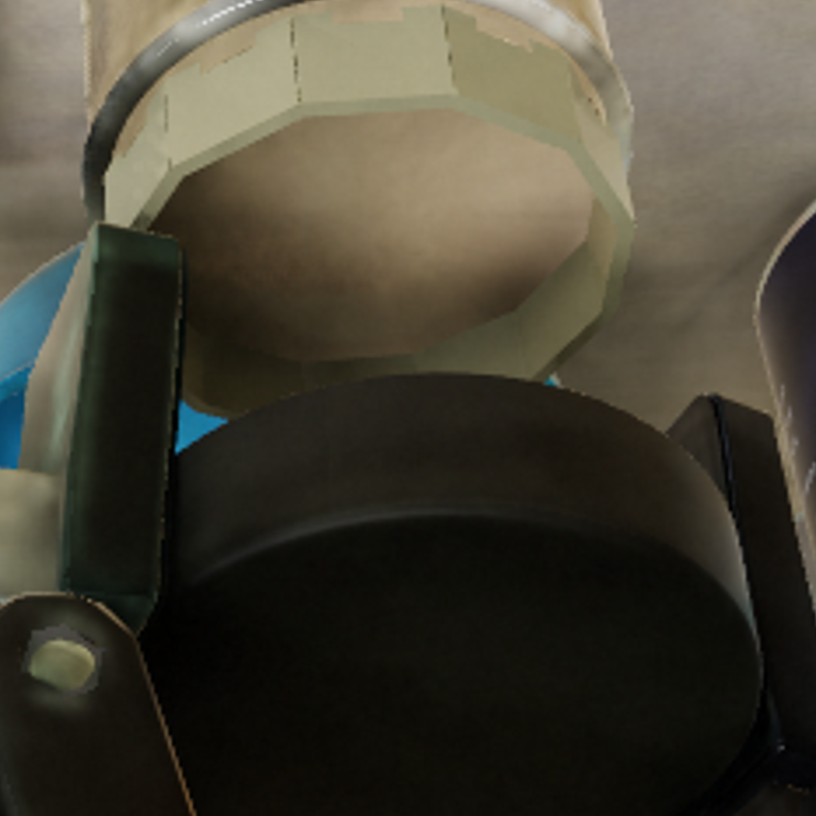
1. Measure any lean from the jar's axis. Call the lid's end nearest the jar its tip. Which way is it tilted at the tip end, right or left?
right
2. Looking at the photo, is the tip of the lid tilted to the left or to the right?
To the right.
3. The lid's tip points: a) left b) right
b
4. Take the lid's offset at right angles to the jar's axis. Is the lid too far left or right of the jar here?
right
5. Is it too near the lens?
No
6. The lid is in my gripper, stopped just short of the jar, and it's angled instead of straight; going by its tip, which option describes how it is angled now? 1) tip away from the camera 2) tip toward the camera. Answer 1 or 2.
1
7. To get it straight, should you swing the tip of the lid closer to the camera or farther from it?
closer
